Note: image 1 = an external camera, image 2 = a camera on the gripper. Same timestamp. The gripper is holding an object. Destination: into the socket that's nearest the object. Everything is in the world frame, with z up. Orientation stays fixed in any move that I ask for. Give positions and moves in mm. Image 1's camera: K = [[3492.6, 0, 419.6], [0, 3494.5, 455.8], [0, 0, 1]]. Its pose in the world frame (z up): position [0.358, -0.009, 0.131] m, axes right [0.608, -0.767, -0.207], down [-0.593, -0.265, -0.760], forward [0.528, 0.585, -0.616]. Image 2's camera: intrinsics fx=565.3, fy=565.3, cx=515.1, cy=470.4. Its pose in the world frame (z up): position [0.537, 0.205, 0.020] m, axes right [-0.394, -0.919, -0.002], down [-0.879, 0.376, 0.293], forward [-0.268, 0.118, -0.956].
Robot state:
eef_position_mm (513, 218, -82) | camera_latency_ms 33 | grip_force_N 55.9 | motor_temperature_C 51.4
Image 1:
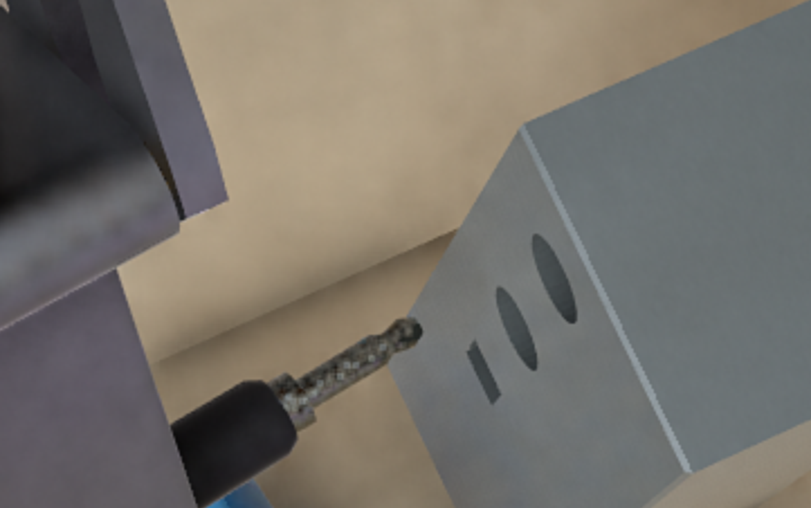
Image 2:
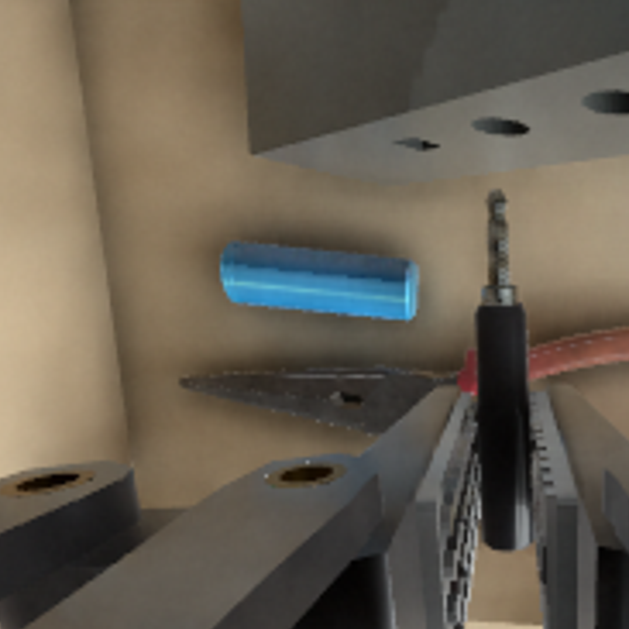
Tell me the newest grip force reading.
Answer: 55.9 N
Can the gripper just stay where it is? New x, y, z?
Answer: (513, 218, -82)
